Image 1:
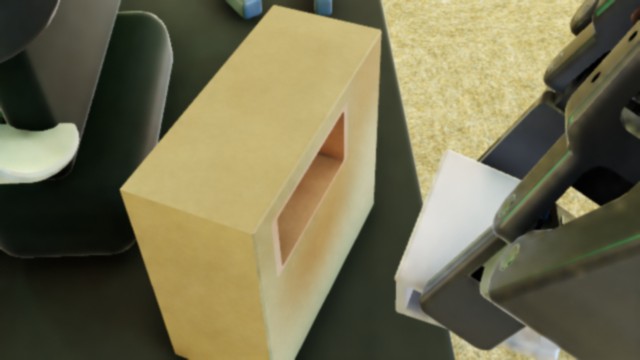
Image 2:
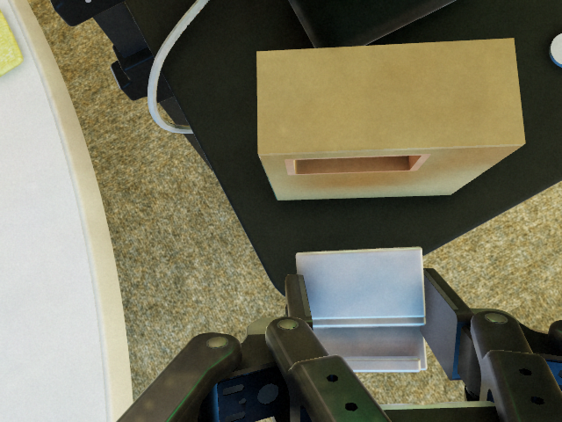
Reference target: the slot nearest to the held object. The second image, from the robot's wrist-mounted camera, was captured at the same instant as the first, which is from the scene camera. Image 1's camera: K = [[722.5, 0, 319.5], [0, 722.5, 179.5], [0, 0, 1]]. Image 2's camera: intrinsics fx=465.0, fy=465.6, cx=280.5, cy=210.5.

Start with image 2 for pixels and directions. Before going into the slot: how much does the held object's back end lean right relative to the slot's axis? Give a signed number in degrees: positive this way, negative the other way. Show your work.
Leading end at (357, 251)
30 mm back along its center line: (363, 336)
If it were straight, that would be at (361, 336)
The difference has a component of 1.2 px right
At about 2.88 px/mm, that's 1.2 / 2.88 = 0.4 mm
Its back end leans asin(0.4 / 30) = 1° that way, so its leading end points left
Final answer: 1
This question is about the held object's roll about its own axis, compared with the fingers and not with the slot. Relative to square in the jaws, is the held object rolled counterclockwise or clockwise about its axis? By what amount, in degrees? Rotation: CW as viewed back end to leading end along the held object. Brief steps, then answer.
Across its leading end, its midline runs from (299, 254) to (419, 248)
Square in the fingers, that would run from (298, 253) to (416, 249)
So it's rolled about 12° counterclockwise
Final answer: counterclockwise, 12°
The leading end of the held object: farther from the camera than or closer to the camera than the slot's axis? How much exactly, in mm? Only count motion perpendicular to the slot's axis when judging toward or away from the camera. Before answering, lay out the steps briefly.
Image 2: leading end at (357, 251), slot at (354, 165)
Image 1: leading end at (419, 227), slot at (313, 186)
Let g be the gap along the axis, d the offset away from image 2's camera, and s the offset to the right in image 2
s ≈ -0.1 mm
In image 2 it looks 31.0 mm out along the axis: 0.97 g + 0.25 d = 31.0
In image 1 it looks 2.3 mm across the axis (down is positive): 0.56 d - 0.83 s = 2.3
Solving: g = 30.9 mm, d = 4.0 mm
Final answer: farther, 4.0 mm
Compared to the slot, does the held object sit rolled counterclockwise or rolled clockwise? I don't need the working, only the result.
counterclockwise
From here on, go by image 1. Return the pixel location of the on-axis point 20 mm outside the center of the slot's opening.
(381, 207)
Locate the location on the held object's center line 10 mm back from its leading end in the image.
(455, 238)
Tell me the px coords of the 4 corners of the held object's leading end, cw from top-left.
(444, 146), (440, 188), (393, 312), (393, 276)
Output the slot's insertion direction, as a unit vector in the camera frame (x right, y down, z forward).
[-0.92, -0.28, 0.29]
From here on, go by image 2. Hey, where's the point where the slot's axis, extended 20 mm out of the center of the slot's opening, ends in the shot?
(356, 219)
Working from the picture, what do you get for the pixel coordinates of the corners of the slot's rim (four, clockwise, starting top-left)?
(293, 159), (421, 155), (409, 170), (295, 174)
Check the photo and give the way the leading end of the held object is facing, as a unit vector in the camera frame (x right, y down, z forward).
[-0.03, -0.98, 0.17]
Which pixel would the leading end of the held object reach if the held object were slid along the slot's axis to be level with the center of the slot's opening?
(354, 168)
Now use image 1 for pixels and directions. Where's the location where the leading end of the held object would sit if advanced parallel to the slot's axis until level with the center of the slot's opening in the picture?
(314, 195)
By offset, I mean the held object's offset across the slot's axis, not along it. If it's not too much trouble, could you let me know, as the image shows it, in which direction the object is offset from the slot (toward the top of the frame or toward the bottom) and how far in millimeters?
Toward the bottom of the frame, 2.3 mm
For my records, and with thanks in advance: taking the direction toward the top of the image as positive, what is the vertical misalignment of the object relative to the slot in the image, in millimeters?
-2.3 mm
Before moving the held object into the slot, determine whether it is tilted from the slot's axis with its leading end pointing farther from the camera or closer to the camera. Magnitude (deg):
0°
